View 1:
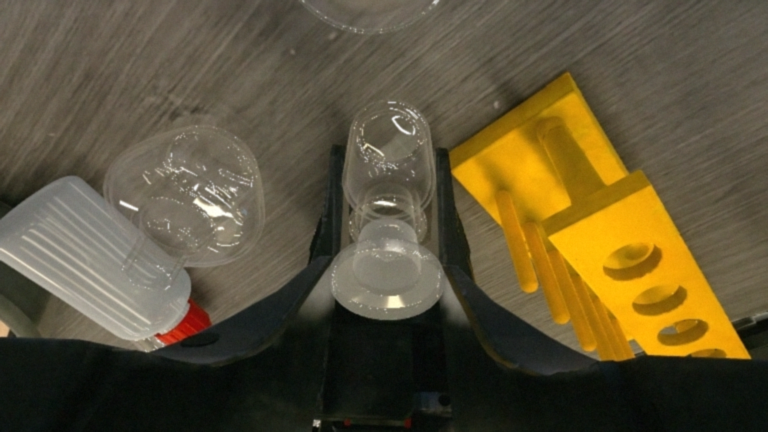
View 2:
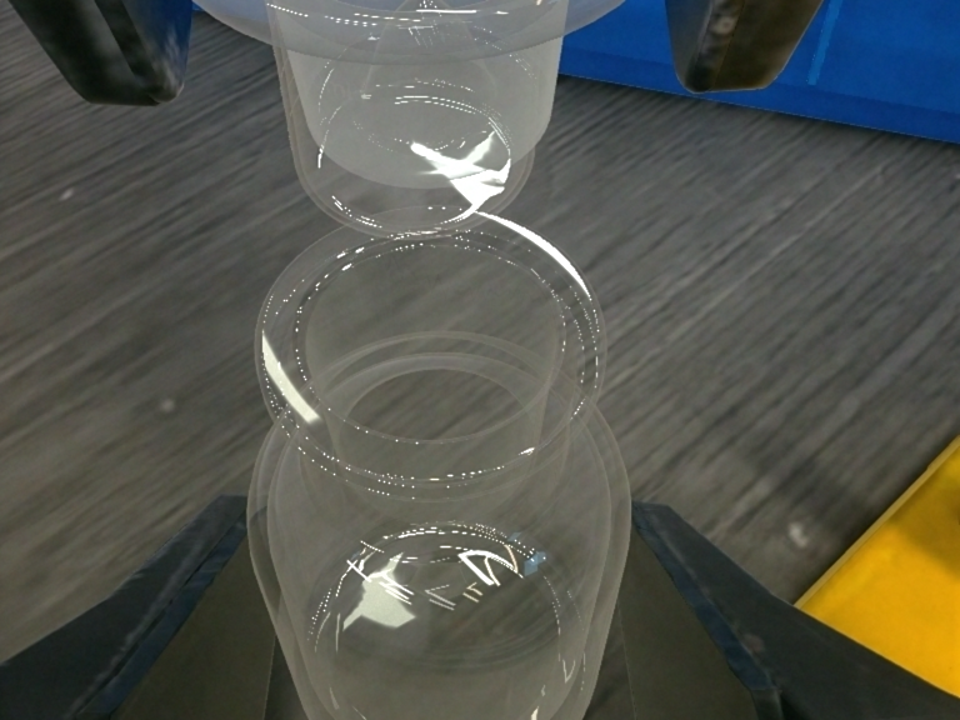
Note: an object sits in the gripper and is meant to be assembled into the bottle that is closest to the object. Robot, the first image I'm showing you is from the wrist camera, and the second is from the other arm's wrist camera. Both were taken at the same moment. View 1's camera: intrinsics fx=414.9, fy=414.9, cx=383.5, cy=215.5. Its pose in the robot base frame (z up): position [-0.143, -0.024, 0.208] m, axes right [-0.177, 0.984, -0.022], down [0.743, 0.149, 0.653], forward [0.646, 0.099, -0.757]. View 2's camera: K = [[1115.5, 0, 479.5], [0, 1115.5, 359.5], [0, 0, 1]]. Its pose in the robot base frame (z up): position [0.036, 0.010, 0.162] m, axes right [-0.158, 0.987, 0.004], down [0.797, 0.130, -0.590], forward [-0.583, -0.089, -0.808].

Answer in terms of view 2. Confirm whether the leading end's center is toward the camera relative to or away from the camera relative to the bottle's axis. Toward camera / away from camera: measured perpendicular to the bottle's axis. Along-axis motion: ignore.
away

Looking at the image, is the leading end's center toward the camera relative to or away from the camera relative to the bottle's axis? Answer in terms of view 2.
away

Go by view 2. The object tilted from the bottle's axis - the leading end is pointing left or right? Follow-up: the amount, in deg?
right, 1°

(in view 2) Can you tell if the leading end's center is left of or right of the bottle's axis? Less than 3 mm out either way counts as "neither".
neither

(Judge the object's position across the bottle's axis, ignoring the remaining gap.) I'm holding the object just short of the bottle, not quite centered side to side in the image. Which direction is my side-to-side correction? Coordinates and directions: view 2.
Leftward.

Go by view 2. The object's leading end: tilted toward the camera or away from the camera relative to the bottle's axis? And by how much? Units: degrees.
toward, 1°

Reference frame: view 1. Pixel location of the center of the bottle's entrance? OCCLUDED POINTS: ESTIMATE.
[387, 229]

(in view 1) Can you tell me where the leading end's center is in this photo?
[388, 239]

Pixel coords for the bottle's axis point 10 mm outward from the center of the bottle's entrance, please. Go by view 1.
[387, 246]

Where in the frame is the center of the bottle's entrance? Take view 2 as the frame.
[430, 330]

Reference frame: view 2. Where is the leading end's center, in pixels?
[429, 101]

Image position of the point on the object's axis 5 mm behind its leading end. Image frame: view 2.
[426, 54]

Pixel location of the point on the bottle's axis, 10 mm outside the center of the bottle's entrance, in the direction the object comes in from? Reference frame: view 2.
[426, 259]

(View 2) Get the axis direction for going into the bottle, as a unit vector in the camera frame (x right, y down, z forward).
[0.00, 0.59, 0.81]

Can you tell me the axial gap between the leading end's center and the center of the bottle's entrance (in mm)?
17.7 mm

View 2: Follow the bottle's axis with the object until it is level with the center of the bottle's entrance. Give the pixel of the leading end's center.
[434, 240]

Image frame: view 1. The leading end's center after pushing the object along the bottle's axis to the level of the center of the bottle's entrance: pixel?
[388, 208]

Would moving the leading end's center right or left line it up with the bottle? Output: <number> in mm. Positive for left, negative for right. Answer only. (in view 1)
0.3

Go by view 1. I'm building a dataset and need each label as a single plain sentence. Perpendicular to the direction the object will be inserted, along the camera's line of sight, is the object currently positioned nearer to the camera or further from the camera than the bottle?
It is positioned nearer to the camera.

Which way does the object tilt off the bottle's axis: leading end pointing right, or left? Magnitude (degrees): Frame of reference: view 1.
right, 1°
